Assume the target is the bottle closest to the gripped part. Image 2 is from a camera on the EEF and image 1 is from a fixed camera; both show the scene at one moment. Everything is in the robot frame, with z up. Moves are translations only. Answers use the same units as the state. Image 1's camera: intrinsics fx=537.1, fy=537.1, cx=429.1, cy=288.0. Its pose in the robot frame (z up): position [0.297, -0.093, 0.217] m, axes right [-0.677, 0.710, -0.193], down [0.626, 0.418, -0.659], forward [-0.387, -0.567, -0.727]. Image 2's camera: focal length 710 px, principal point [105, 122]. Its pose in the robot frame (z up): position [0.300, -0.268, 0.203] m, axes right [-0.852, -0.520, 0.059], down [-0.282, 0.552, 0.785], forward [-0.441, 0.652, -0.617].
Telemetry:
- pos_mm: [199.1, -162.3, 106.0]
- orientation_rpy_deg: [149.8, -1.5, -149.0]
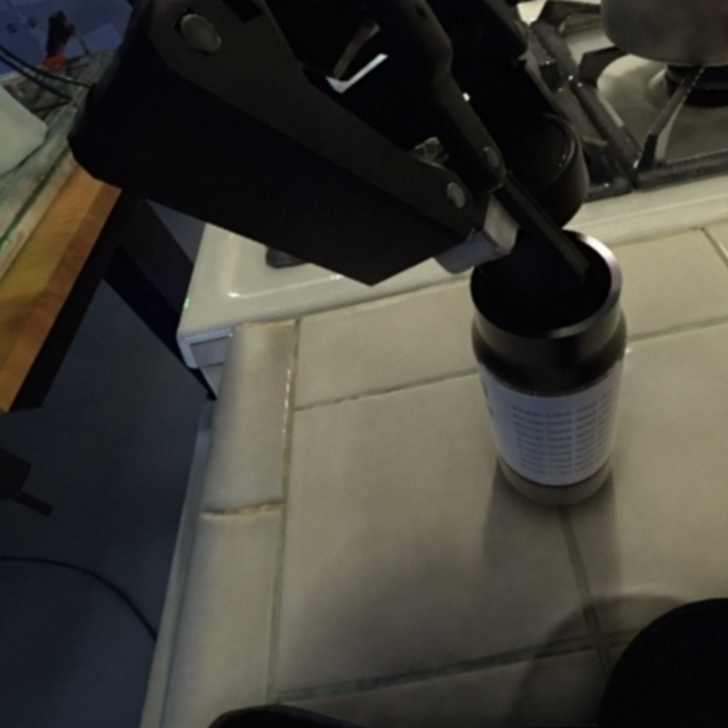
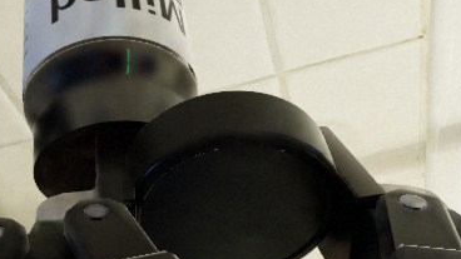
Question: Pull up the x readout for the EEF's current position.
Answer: 199.1
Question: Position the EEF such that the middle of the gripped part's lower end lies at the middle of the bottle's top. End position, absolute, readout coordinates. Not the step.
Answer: [212.8, -141.2, 97.9]
